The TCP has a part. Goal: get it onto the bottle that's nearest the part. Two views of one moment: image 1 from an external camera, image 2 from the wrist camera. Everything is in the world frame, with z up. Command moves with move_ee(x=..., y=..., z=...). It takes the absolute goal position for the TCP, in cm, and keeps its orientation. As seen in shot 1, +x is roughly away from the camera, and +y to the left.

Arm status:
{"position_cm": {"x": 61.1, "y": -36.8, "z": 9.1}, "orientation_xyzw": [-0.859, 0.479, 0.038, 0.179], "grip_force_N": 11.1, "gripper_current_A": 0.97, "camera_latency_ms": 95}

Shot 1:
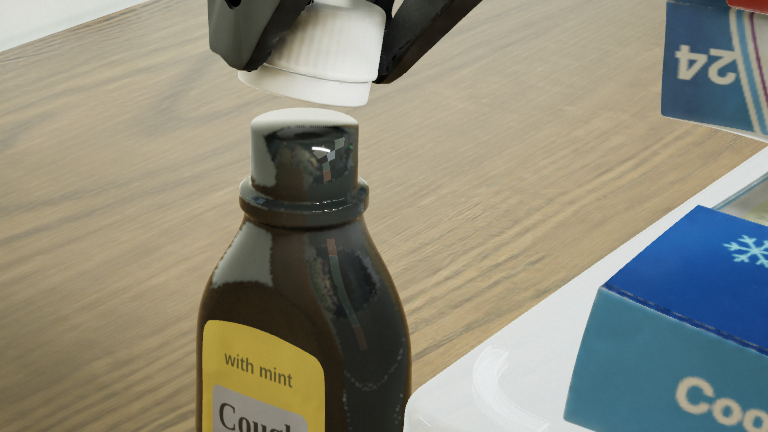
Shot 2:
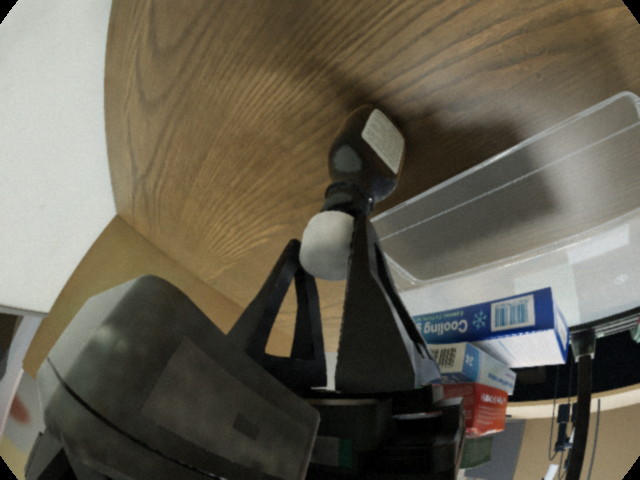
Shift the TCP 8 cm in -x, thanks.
move_ee(x=53.1, y=-36.8, z=9.1)
